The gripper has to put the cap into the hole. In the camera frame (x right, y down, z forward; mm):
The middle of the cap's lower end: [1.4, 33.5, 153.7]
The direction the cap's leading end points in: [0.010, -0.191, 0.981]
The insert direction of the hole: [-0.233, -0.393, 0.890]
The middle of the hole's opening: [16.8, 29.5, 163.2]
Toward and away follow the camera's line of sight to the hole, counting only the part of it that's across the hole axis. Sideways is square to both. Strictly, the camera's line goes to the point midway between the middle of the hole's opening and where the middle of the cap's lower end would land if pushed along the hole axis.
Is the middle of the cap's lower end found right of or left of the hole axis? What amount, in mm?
15.9 mm left
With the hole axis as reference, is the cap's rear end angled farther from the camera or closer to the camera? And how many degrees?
17° closer
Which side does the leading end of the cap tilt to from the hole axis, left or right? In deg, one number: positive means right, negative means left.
8
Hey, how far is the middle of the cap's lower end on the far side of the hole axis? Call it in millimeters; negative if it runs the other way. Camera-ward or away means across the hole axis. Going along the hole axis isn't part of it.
-7.0
